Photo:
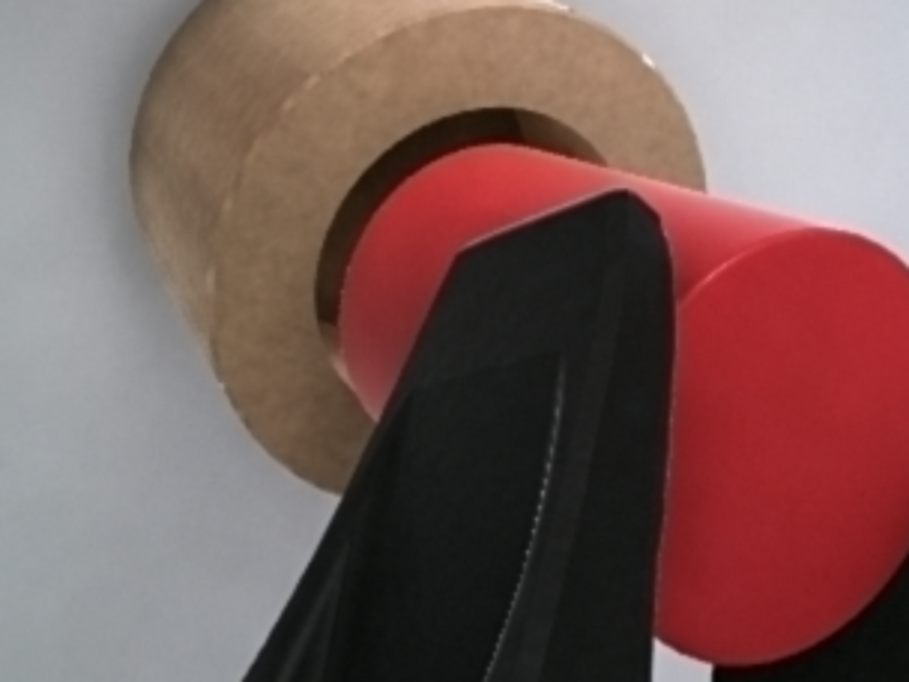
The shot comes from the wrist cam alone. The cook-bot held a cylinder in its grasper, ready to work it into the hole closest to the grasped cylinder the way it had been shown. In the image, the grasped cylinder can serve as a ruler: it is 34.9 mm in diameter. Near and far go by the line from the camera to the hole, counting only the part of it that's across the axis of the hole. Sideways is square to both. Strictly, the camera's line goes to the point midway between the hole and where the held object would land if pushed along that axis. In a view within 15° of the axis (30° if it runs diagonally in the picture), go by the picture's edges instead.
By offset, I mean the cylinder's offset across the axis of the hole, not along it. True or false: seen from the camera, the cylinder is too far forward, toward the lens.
True
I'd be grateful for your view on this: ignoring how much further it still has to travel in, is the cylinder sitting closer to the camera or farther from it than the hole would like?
closer
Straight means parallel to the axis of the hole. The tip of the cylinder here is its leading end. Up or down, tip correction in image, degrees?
Up 9.5°
